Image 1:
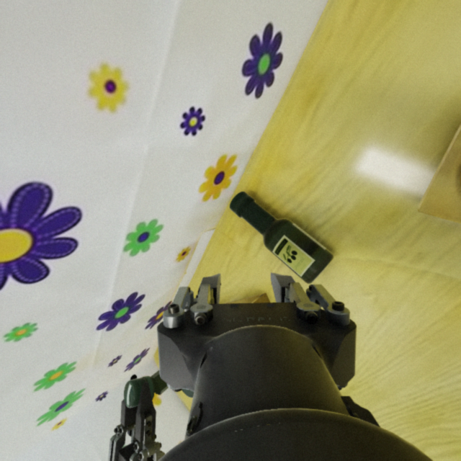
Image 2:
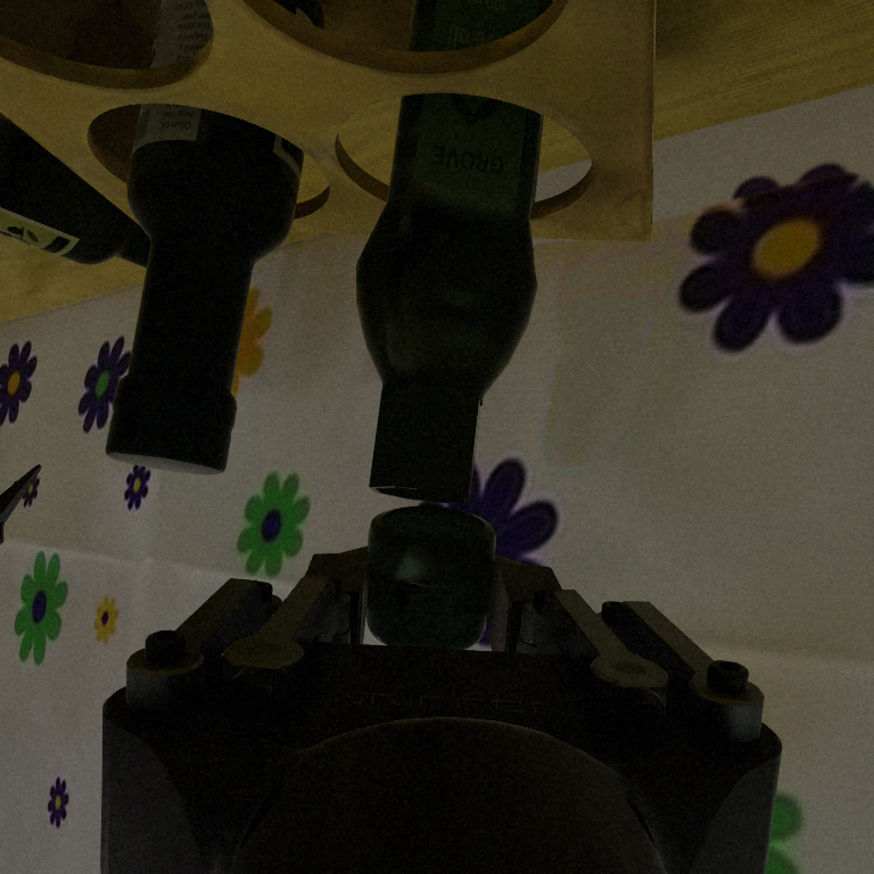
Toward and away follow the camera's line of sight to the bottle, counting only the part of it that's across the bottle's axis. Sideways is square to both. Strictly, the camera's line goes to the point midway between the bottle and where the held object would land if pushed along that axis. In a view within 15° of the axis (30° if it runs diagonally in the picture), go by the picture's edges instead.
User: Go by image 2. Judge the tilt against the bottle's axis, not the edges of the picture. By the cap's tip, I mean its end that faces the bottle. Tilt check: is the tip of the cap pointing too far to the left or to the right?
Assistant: left

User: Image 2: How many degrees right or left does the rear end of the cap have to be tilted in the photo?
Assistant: 3° left.

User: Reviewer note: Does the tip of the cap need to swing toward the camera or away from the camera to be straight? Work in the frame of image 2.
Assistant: The tip needs to swing 25° away from the camera.

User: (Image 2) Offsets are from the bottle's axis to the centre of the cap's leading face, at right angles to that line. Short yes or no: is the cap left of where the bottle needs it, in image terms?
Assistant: No

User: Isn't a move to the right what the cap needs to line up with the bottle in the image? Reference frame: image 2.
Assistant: No

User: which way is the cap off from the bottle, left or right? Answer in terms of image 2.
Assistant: right
